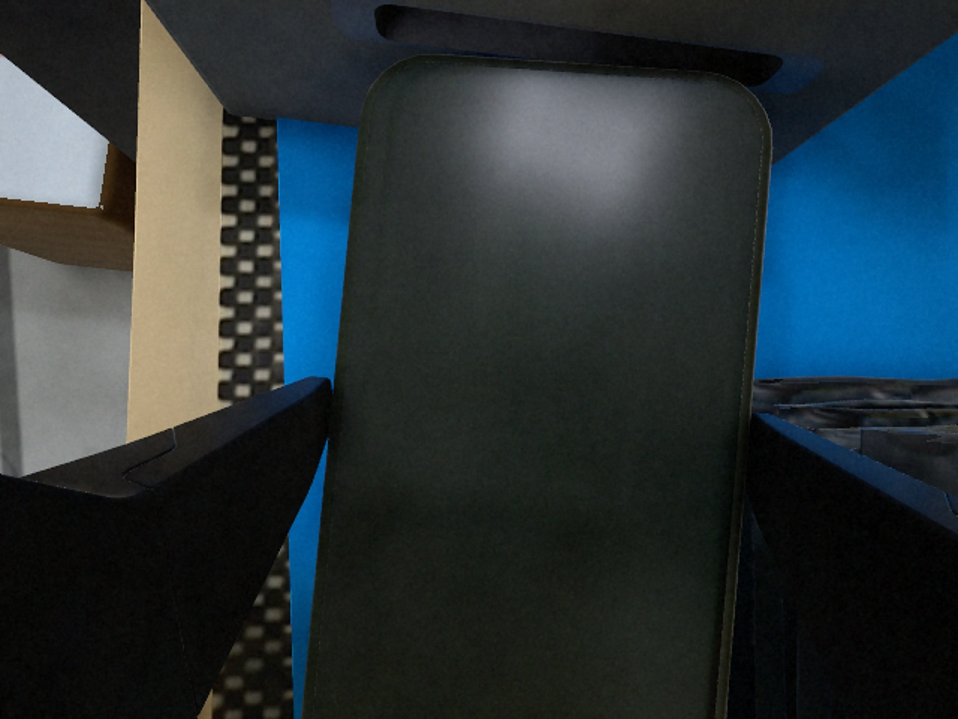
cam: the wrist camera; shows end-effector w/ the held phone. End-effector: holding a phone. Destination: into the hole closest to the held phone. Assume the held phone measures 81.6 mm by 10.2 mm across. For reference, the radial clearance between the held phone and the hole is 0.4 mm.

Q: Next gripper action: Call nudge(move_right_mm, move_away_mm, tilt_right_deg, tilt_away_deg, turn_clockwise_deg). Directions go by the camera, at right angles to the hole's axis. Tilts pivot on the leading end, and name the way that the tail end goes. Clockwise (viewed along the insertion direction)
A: nudge(2.1, -0.1, 0, -4, 6)
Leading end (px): [567, 70]
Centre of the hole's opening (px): [579, 48]
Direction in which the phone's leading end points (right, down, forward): [0.09, -1.00, 0.02]
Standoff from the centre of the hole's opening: 4.7 mm
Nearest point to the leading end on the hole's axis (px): [577, 69]
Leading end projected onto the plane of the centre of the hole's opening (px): [568, 48]
